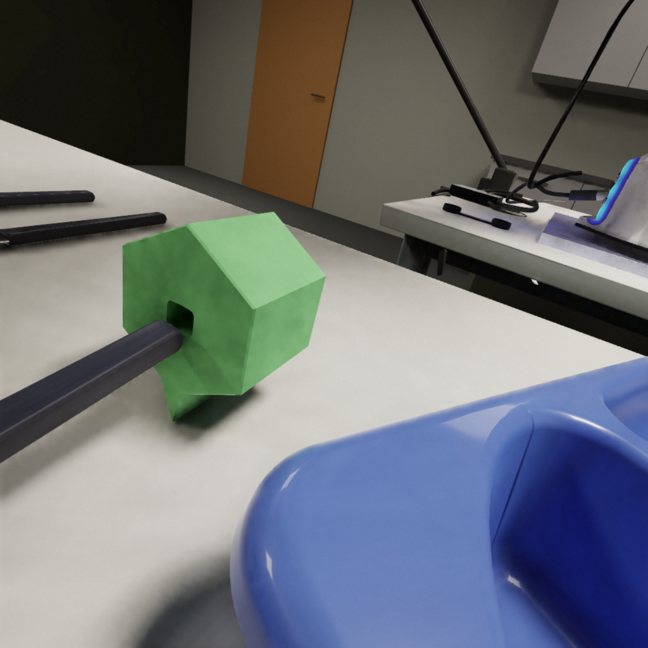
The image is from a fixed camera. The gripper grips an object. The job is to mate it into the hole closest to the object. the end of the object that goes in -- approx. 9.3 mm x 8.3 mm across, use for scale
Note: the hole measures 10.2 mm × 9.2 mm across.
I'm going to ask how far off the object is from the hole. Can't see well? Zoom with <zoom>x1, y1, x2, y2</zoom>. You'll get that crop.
<zoom>90, 270, 260, 440</zoom>
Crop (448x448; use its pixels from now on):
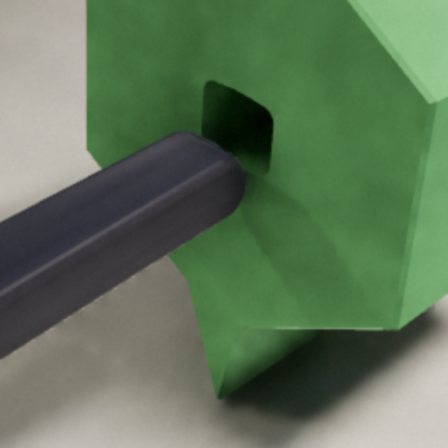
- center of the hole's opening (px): (236, 129)
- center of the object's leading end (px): (221, 162)
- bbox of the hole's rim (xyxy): [201, 81, 273, 176]
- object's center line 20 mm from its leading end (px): (56, 257)
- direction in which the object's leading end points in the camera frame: [0.49, -0.43, 0.76]
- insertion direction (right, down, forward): [0.46, -0.32, 0.83]
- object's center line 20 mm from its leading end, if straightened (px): (53, 233)
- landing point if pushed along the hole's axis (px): (235, 156)
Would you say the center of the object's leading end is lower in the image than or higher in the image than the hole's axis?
lower
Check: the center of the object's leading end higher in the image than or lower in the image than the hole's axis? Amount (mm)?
lower, 2.7 mm
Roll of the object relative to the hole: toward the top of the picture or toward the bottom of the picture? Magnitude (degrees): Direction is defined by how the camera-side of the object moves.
up, 1°
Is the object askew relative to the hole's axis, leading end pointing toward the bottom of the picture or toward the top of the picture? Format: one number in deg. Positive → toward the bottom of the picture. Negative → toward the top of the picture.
-6
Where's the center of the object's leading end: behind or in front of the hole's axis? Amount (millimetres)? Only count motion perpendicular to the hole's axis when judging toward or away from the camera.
behind, 2.2 mm
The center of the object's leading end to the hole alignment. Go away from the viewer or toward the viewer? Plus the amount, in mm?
toward, 2.2 mm
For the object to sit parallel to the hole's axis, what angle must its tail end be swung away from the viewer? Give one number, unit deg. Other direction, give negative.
-5
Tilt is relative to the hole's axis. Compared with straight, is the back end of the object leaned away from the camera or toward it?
Away from the camera
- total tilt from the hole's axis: 8°
